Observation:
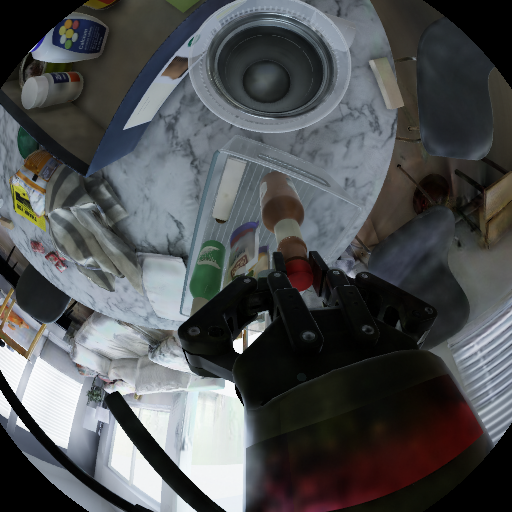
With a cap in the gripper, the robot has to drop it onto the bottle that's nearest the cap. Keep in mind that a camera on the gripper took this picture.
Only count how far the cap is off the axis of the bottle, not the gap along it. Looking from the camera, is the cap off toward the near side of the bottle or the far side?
Far side
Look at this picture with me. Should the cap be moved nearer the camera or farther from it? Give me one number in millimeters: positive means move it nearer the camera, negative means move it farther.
+1.9 mm
